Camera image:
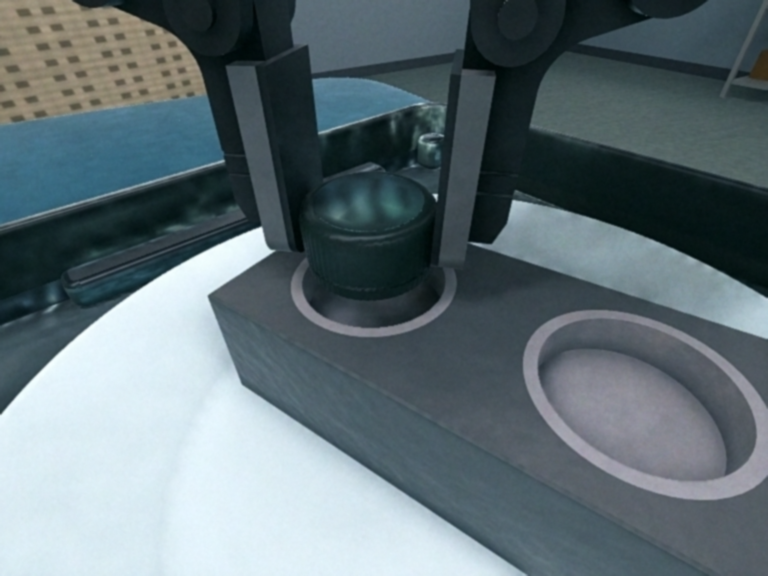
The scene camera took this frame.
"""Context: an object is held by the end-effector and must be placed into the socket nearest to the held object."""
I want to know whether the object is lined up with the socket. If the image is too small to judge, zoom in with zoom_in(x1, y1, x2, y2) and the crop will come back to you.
zoom_in(260, 160, 540, 440)
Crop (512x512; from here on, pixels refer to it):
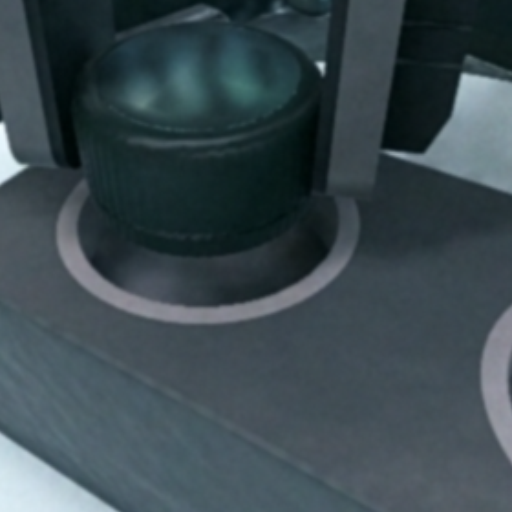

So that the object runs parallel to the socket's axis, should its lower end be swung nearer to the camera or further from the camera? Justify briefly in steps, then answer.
Lower end at x=203, y=180
10 mm back along its center line: x=200, y=114
If it were straight, that would be at x=199, y=112
The difference has a component of 2.4 px nearer to the camera
At about 4.3 px/mm, that's 2.4 / 4.3 = 0.6 mm
Its back end leans asin(0.6 / 10) = 3° that way, so its lower end points further from the camera
Final answer: nearer
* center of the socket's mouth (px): x=208, y=214
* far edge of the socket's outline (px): x=204, y=144
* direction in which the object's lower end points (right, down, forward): [0.01, 0.74, 0.68]
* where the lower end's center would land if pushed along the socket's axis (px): x=204, y=214
